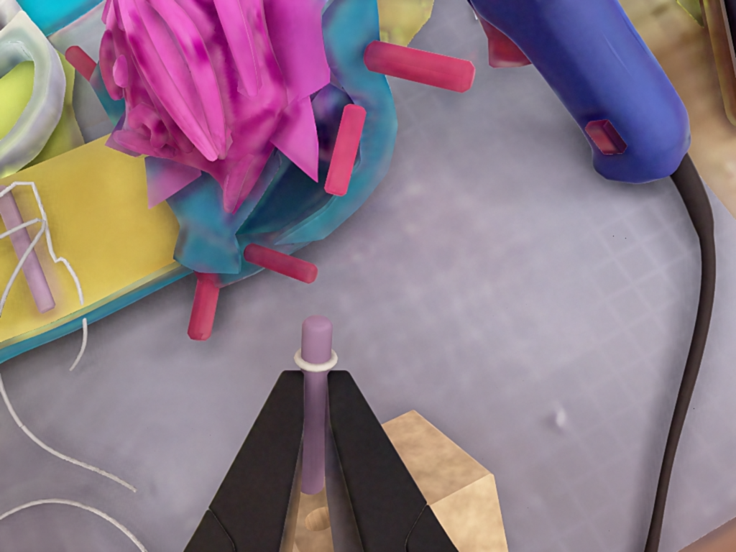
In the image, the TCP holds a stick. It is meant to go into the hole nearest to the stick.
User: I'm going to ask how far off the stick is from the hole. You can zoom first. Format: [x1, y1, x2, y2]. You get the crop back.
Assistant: [180, 312, 420, 552]
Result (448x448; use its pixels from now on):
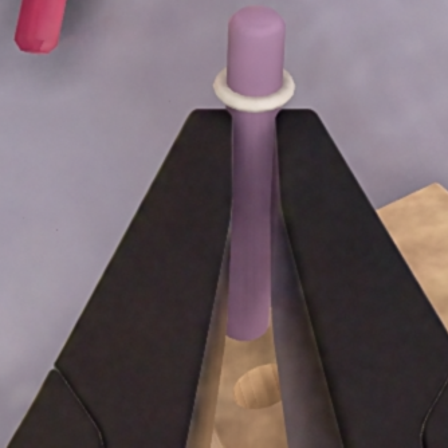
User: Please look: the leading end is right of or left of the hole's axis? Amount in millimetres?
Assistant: 0 mm
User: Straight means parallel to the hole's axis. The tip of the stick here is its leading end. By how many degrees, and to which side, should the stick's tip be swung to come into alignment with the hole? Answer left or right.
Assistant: 14.1 degrees, right
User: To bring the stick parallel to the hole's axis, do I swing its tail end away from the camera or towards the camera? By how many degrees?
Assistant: away, 11.7 degrees
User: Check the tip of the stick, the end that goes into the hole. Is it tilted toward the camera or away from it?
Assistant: Away from it
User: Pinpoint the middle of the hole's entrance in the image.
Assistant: (263, 386)
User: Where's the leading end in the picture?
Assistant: (244, 327)
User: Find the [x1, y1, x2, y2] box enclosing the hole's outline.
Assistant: [232, 363, 294, 409]
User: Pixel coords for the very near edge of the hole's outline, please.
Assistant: (270, 406)
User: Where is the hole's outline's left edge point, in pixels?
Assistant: (232, 397)
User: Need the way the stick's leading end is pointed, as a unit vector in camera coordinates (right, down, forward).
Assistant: [-0.07, 0.89, 0.44]
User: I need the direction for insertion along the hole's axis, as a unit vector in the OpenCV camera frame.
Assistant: [0.22, 0.92, 0.32]
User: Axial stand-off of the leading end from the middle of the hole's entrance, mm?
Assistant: 8 mm
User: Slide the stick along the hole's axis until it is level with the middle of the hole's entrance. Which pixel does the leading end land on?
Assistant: (262, 387)
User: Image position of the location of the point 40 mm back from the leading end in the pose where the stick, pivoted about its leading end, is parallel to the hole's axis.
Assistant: (144, 1)
